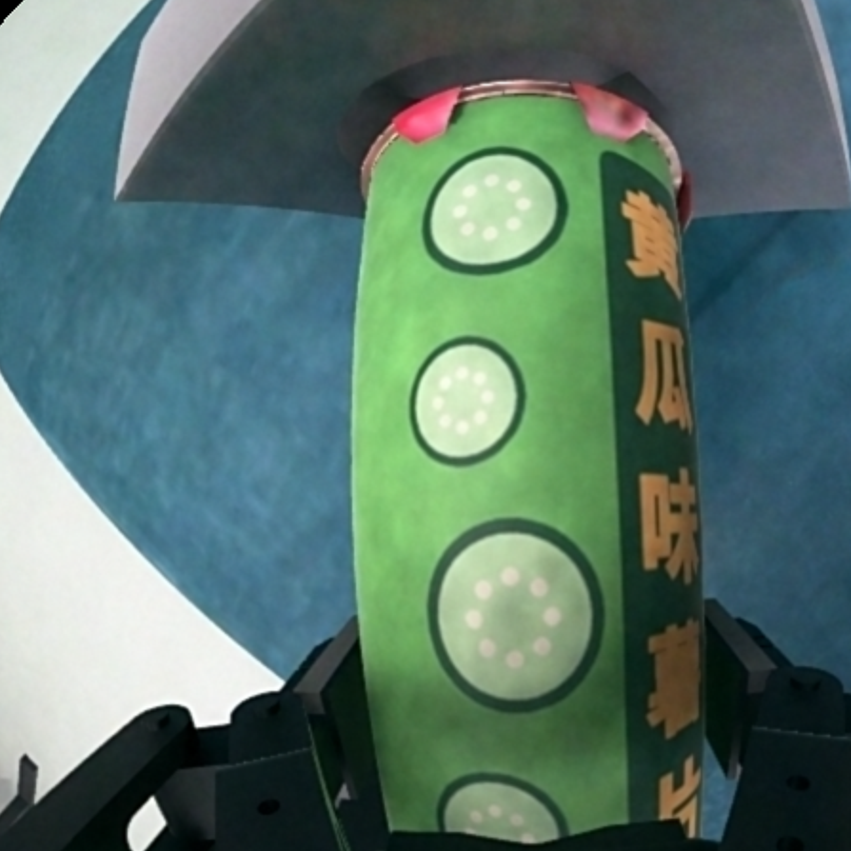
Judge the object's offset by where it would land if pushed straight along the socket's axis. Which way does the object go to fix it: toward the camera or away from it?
Toward the camera, 3.5 mm.
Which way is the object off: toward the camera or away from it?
Away from the camera, 3.5 mm.
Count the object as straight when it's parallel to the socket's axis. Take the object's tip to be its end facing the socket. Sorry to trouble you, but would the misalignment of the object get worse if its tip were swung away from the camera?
Yes
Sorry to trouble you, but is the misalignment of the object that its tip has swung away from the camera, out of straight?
Yes
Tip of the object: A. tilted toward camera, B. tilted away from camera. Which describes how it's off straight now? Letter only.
B
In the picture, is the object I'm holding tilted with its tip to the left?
No
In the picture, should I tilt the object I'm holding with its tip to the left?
Yes
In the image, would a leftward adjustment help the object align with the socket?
Yes
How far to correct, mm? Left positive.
3.9 mm
